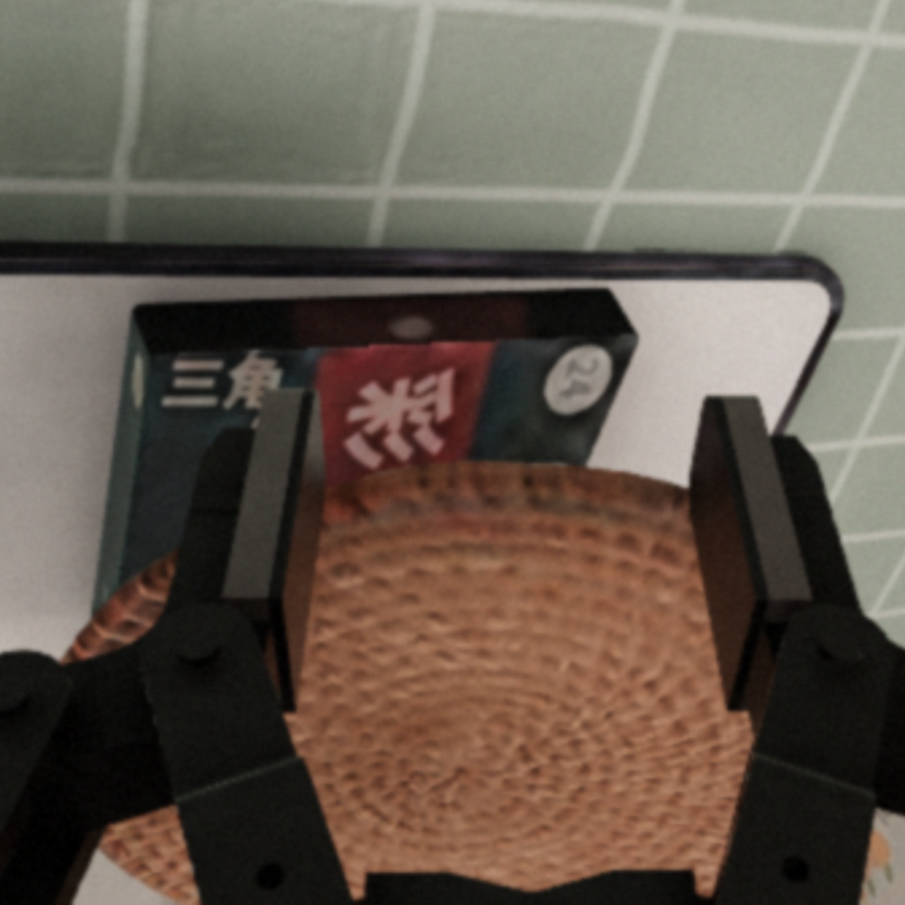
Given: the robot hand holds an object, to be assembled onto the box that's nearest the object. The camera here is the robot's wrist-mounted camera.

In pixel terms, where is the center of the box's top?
(343, 595)
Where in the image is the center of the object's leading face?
(481, 750)
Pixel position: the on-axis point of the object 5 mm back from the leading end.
(482, 775)
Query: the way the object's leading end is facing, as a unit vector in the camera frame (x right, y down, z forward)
[-0.06, -0.66, 0.75]
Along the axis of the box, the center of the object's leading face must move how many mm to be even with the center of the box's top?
51.7 mm
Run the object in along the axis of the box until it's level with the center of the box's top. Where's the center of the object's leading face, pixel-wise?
(404, 544)
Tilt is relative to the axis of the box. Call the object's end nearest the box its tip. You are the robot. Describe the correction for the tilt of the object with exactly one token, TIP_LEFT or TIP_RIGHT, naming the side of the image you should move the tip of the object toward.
TIP_LEFT
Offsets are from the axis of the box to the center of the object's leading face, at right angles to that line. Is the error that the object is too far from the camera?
No
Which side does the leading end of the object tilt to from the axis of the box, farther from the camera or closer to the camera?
farther
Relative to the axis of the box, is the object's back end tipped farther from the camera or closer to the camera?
closer
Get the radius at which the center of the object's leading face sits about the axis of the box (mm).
18.0 mm
